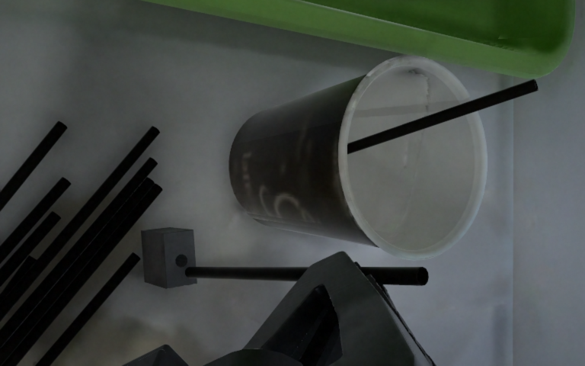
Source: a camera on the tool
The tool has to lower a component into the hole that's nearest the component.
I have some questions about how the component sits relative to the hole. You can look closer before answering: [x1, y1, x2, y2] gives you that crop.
[150, 220, 250, 320]
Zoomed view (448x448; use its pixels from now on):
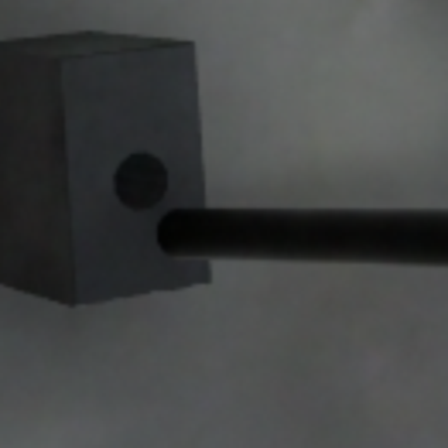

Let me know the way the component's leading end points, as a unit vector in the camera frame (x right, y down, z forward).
[-0.59, 0.11, 0.80]

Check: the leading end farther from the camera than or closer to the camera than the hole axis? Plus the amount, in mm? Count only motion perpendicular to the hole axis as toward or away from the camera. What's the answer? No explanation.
4.4 mm farther

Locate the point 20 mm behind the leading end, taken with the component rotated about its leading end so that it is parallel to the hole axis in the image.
[288, 258]

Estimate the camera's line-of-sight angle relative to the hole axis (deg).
25

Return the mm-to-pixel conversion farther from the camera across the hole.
11.0

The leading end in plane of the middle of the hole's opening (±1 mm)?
yes

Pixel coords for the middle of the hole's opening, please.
[141, 181]

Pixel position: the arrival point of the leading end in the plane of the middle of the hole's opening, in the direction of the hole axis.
[177, 233]

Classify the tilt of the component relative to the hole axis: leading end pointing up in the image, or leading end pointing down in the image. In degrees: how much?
6° down

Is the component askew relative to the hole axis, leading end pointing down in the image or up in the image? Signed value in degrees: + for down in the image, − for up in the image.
+6

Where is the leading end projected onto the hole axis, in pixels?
[142, 181]

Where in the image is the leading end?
[179, 233]

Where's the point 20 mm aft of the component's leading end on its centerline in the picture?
[297, 235]

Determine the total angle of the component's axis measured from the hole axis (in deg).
6
